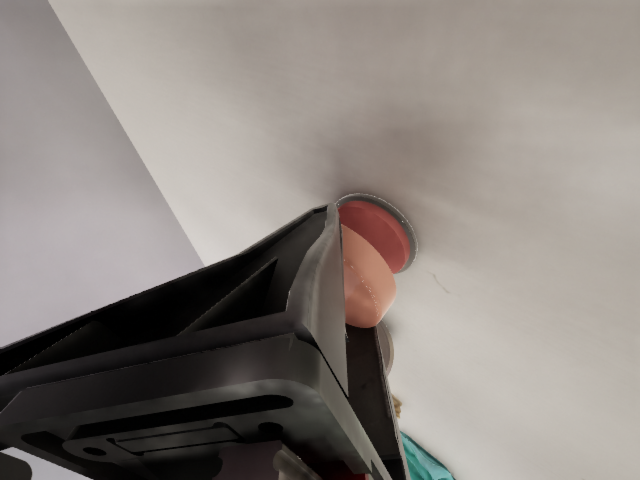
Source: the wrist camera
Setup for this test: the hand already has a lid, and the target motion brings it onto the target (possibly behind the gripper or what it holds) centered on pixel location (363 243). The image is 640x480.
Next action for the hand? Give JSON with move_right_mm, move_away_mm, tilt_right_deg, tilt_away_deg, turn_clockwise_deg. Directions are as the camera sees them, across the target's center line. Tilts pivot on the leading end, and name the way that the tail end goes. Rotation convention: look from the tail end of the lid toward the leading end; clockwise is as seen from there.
{"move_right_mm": 0.1, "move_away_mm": 7.2, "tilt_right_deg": 1, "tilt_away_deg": -1, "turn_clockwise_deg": 0}
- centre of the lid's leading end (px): (343, 266)
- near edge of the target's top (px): (384, 220)
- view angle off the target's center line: 53°
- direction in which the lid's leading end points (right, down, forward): [0.62, -0.60, 0.51]
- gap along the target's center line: 24 mm
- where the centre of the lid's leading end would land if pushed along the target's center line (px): (368, 237)
